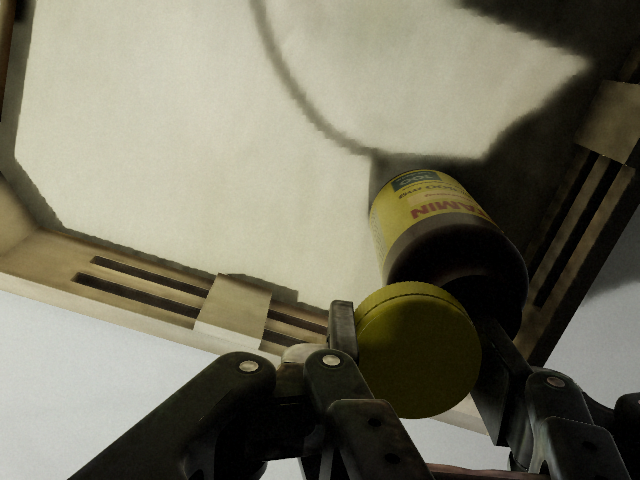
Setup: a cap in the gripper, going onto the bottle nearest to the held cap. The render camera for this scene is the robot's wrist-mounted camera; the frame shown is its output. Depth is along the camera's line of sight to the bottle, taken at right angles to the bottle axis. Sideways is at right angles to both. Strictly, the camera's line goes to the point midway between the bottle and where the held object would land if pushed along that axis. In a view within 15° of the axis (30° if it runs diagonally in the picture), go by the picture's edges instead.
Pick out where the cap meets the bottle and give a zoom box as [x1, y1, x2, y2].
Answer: [240, 90, 630, 480]
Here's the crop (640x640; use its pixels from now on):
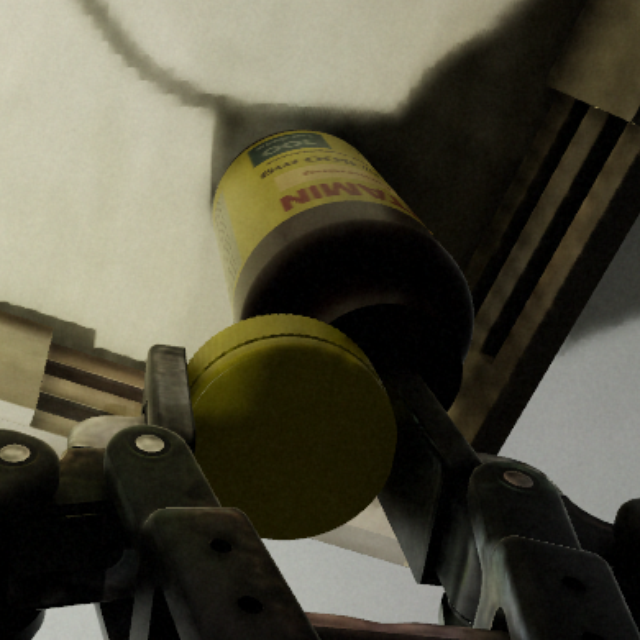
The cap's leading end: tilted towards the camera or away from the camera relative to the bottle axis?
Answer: away
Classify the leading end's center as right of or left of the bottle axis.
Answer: left
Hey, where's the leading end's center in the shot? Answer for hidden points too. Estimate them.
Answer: (276, 410)
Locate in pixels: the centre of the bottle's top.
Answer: (379, 378)
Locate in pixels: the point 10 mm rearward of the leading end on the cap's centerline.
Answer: (284, 435)
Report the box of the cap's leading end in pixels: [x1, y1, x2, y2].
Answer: [173, 313, 381, 501]
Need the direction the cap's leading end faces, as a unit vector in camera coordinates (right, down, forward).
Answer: [0.02, -0.28, 0.96]
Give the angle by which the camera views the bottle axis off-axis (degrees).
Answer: 32°
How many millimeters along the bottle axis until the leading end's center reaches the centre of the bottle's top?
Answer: 5 mm
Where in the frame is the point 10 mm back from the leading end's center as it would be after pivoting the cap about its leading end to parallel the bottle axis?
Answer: (284, 439)
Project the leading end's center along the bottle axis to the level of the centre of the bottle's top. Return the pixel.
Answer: (273, 397)
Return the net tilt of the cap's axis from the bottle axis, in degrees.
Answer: 5°
